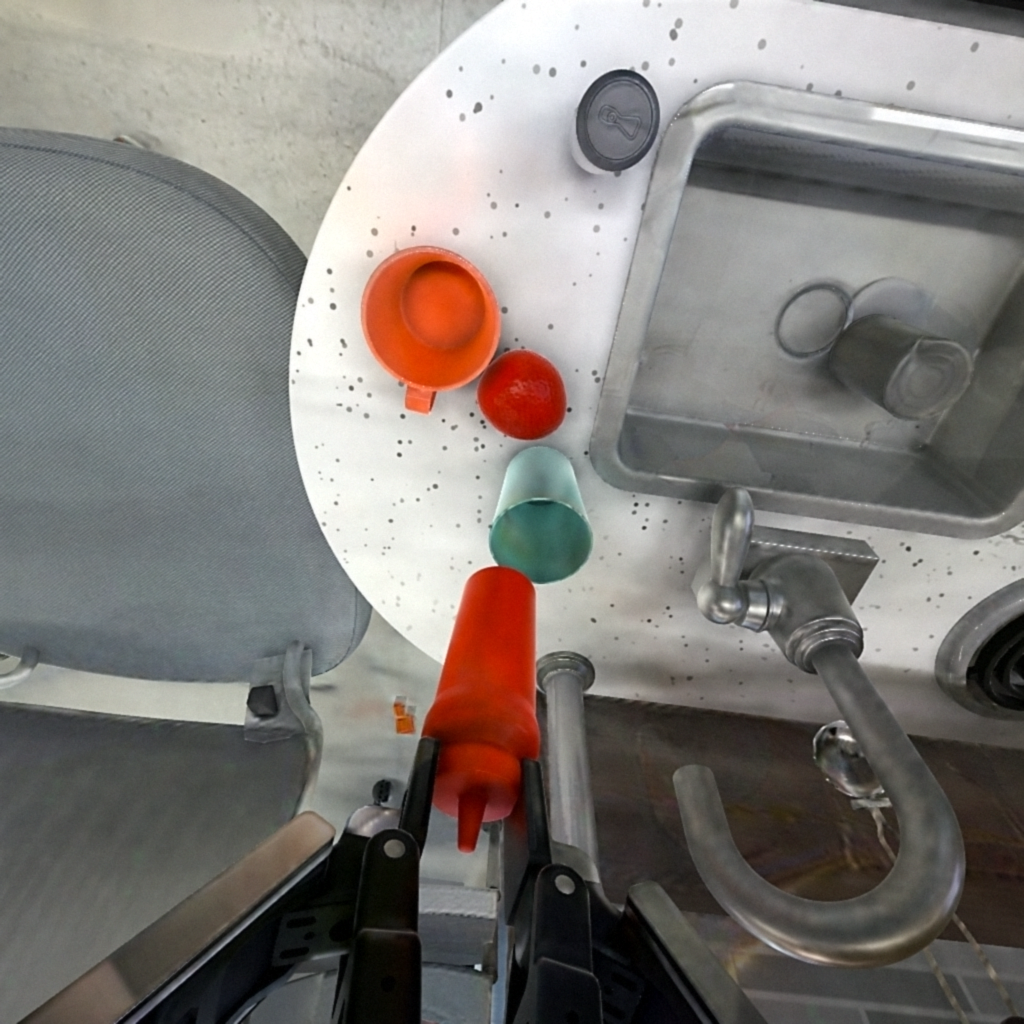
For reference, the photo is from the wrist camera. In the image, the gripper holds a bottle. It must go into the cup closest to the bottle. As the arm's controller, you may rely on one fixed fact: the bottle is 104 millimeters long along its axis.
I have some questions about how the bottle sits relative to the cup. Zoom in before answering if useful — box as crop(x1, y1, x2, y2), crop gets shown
crop(230, 430, 710, 910)
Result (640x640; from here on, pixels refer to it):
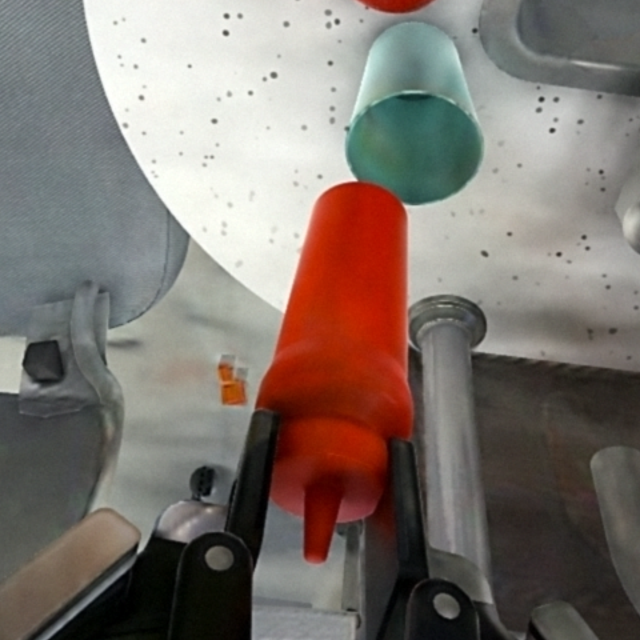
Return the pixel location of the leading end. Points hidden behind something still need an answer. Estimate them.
(360, 217)
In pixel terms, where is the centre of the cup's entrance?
(414, 151)
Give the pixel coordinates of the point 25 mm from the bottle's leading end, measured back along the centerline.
(352, 273)
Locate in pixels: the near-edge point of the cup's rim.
(417, 93)
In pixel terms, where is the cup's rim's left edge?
(348, 148)
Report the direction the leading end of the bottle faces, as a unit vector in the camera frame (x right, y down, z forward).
[0.07, -0.53, 0.85]
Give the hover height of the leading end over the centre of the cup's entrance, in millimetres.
26
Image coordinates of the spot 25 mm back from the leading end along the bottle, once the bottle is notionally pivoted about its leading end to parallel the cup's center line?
(355, 272)
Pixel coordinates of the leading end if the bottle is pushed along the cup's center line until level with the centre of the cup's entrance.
(364, 169)
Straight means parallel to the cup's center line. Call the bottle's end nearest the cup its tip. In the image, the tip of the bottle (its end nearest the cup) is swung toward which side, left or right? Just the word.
right
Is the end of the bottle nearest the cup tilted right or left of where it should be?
right
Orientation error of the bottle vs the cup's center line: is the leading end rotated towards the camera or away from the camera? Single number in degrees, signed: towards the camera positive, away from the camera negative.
+1
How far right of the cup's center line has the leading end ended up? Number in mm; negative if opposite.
-17
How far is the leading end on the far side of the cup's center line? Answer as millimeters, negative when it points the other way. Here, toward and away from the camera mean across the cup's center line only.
+9
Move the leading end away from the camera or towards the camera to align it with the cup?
towards
